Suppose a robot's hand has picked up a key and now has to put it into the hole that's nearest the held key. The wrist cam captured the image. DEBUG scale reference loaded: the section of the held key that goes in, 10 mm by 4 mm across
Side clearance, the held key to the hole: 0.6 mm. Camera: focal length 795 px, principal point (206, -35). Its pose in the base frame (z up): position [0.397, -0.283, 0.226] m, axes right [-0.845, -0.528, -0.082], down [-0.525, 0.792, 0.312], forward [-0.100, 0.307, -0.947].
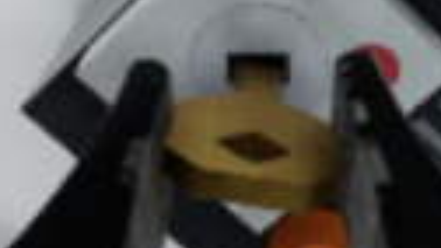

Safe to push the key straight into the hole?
Not yet. Swing the key's back end 6 degrees farther from the camera, pivoting on its leading end. Turn it 10 degrees counterclockwise, as seen from its back end. Then push it straight in.
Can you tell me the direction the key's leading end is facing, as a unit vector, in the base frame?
[-0.06, 0.09, -0.99]
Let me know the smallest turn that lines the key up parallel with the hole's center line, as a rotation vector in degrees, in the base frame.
[-5, -4, 0]
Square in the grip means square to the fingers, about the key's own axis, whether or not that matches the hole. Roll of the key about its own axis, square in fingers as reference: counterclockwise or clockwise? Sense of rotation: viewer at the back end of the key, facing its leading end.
clockwise
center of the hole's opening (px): (257, 68)
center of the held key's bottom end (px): (258, 69)
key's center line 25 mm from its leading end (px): (254, 115)
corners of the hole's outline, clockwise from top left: (229, 56), (286, 55), (286, 81), (230, 81)
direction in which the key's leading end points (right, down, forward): [0.09, -0.21, 0.97]
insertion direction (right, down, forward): [0.08, -0.31, 0.95]
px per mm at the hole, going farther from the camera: 4.2
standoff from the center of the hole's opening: 0.4 mm
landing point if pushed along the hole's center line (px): (258, 68)
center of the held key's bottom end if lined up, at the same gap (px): (257, 69)
